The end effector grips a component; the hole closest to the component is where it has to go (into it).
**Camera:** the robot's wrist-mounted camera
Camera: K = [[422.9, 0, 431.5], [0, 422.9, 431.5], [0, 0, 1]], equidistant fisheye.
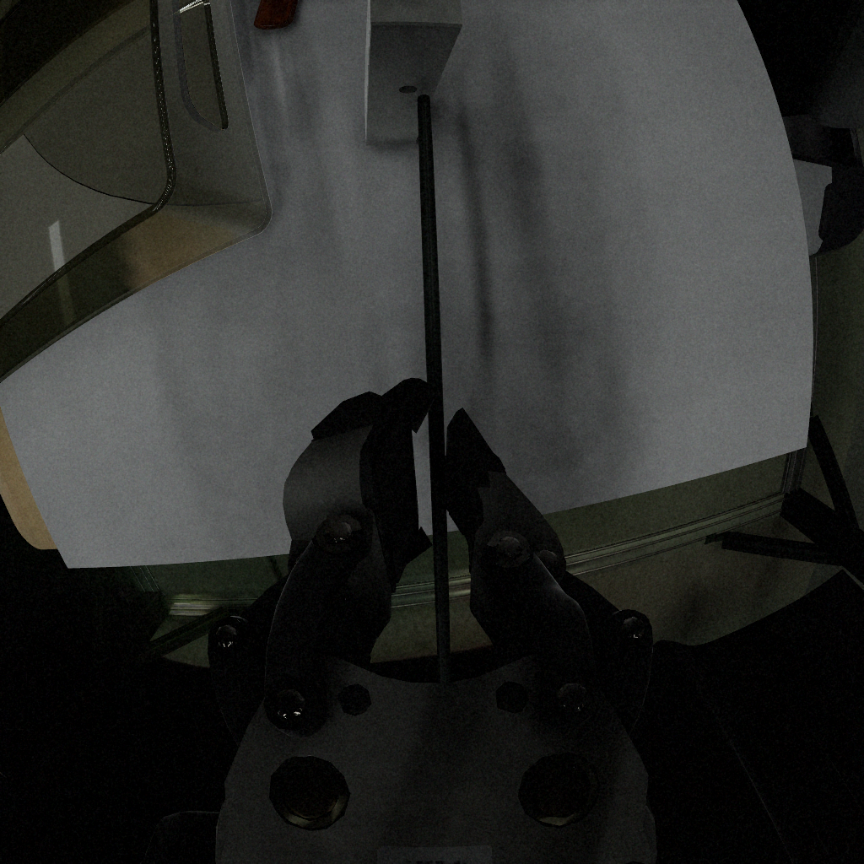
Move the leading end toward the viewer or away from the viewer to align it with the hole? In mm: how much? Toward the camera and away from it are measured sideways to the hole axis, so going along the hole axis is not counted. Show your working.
Leading end at (423, 95), hole at (408, 89)
Gap along the axis ≈ 1.5 mm
Pushed straight in, it lands at (423, 91)
Its miss has a component of 2.9 px away from the viewer
Scale that way ≈ 1.38 px/mm
Offset = 2.9 / 1.38 = 2.1 mm
So: 2.1 mm toward

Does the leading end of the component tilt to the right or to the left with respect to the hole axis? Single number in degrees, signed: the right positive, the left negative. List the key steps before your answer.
Leading end at (423, 95)
50 mm back along its center line: (429, 251)
If it were straight, that would be at (431, 251)
The difference has a component of 1.7 px to the left
At about 3.51 px/mm, that's 1.7 / 3.51 = 0.5 mm
Its back end leans asin(0.5 / 50) = 1° that way, so its leading end points to the right
So: 1

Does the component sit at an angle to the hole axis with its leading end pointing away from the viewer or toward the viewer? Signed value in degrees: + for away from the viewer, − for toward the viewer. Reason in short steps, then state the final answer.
If it were straight, the component would be seen about 64° from end-on
It's seen about 63° from end-on
Its back end leans 64 - 63 = 1° toward the viewer, so its leading end points away from the viewer
So: 1

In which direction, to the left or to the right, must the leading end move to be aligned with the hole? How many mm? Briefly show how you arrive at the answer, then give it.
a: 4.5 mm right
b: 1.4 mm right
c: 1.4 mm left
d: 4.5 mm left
Leading end at (423, 95), hole at (408, 89)
Gap along the axis ≈ 1.5 mm
Pushed straight in, it lands at (423, 91)
Its miss has a component of 15.3 px to the right
Scale that way ≈ 3.43 px/mm
Offset = 15.3 / 3.43 = 4.5 mm
So: d
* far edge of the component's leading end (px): (423, 98)
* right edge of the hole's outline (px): (417, 89)
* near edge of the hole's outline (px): (407, 85)
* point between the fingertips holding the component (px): (436, 430)
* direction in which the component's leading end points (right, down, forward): [-0.04, -0.95, -0.32]
